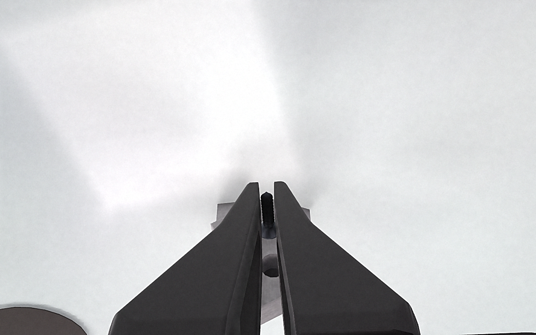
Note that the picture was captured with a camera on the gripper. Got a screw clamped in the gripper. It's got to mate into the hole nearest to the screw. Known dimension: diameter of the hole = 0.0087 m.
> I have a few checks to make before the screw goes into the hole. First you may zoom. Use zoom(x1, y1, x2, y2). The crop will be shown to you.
zoom(210, 180, 340, 310)
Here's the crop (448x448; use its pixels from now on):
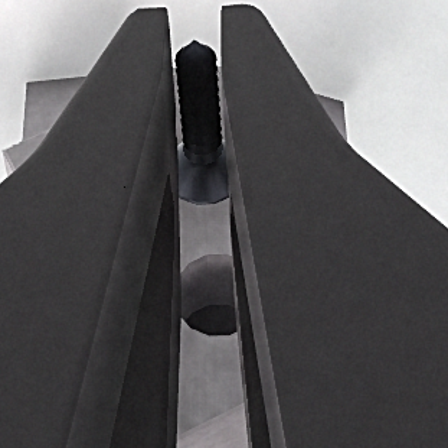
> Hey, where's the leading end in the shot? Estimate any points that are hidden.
[205, 172]
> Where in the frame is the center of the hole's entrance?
[218, 294]
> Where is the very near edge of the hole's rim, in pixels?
[219, 336]
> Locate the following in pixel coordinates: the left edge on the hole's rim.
[172, 295]
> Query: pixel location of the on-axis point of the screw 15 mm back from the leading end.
[196, 69]
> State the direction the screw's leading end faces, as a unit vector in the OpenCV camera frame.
[0.05, 0.66, 0.75]
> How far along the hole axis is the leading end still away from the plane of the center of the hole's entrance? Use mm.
16.7 mm
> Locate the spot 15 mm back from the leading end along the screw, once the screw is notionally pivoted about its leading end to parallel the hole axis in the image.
[202, 84]
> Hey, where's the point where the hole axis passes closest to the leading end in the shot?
[216, 212]
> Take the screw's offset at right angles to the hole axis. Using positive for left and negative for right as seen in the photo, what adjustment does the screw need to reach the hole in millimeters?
-0.9 mm
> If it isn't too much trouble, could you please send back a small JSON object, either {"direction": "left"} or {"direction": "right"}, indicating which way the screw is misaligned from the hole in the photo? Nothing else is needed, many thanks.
{"direction": "left"}
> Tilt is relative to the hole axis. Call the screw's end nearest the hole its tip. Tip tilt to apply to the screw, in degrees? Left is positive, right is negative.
+1.7°
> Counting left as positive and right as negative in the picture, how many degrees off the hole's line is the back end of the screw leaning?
1.7°
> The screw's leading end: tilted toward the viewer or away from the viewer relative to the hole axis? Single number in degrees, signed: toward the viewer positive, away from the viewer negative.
5.9
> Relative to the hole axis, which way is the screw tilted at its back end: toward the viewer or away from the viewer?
Away
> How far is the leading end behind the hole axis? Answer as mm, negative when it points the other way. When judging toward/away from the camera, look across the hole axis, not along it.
4.2
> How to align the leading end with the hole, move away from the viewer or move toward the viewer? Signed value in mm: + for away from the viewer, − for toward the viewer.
-4.2
